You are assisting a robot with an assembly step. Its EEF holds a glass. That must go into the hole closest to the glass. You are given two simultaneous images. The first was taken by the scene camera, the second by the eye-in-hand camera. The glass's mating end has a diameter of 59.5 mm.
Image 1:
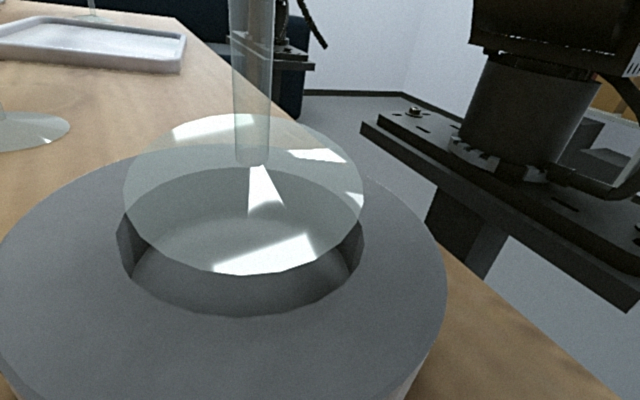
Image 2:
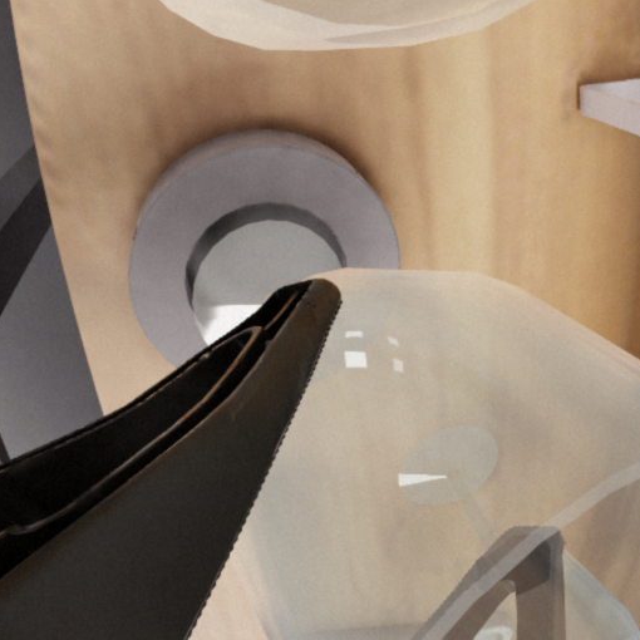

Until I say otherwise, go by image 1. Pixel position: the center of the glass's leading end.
[252, 175]
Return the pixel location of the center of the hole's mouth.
[250, 220]
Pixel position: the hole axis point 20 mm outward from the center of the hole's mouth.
[253, 155]
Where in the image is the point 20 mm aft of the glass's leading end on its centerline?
[252, 106]
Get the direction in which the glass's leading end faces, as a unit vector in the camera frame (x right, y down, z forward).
[-0.15, 0.70, 0.70]
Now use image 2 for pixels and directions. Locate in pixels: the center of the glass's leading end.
[271, 298]
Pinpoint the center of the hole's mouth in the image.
[267, 280]
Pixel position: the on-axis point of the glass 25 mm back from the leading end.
[285, 314]
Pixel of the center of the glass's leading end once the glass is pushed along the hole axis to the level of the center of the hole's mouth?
[267, 282]
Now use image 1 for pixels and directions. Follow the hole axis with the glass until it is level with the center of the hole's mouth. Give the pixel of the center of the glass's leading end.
[250, 218]
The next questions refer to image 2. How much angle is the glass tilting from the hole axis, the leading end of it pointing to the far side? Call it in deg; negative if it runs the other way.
11
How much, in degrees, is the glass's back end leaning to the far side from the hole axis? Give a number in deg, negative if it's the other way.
-11
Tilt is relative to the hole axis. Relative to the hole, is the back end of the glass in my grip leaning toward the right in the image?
Yes
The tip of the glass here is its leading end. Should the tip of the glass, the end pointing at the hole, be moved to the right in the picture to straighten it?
Yes
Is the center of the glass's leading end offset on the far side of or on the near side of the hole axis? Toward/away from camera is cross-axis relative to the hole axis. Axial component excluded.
far side
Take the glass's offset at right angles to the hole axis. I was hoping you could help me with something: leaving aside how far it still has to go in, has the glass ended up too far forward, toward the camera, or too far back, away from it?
back
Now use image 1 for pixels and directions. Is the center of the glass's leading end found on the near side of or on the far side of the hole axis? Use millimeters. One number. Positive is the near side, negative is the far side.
-1
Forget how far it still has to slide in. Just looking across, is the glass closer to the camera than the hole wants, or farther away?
farther away
